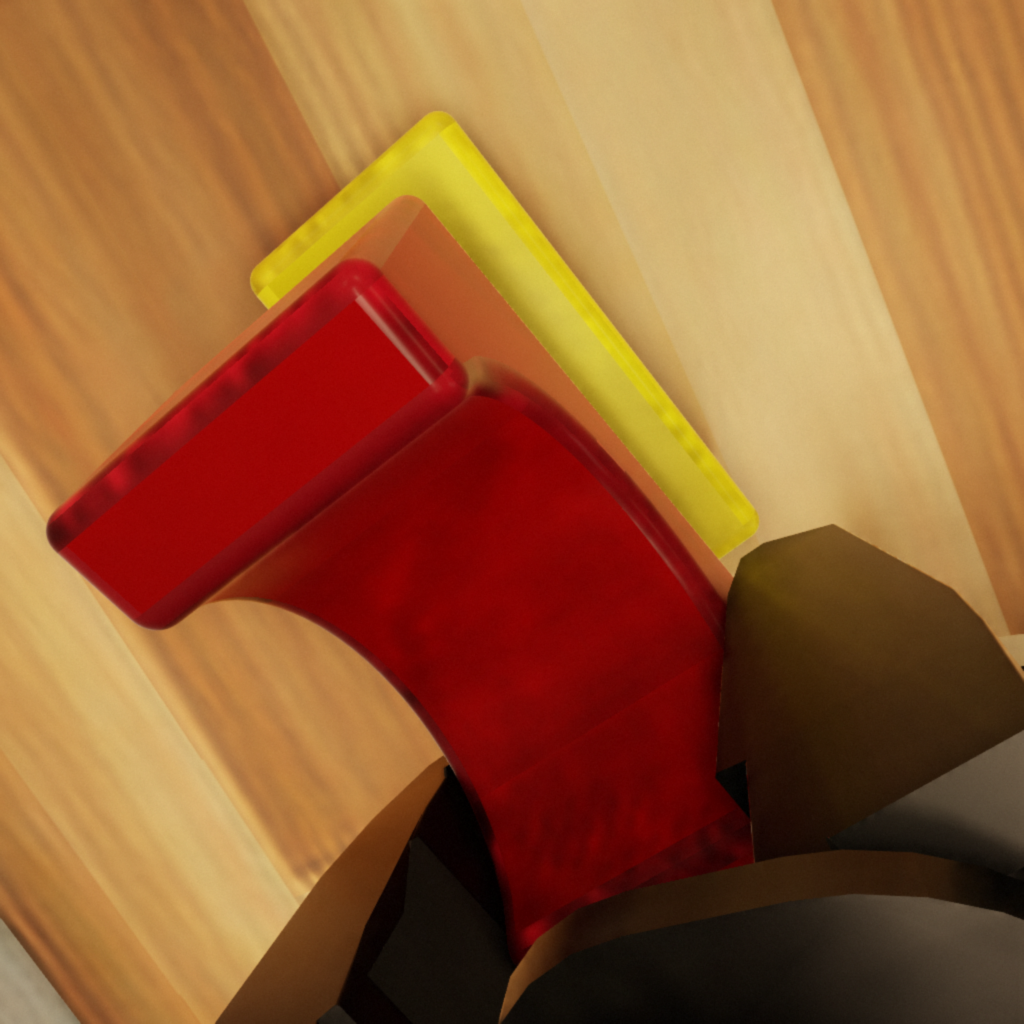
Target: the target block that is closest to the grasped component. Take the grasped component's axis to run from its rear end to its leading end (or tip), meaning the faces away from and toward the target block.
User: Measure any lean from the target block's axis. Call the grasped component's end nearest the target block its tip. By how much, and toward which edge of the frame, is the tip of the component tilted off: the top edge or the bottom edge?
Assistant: 8° toward the top edge

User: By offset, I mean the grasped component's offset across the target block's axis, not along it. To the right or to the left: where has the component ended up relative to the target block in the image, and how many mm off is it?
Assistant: To the left, 0.7 mm

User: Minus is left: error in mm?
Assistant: -0.7 mm

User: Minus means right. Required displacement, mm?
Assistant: -0.7 mm

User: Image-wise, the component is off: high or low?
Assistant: Low

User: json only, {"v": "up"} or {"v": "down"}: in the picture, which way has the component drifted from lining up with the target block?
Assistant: {"v": "down"}

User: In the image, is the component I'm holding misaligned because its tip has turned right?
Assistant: Yes
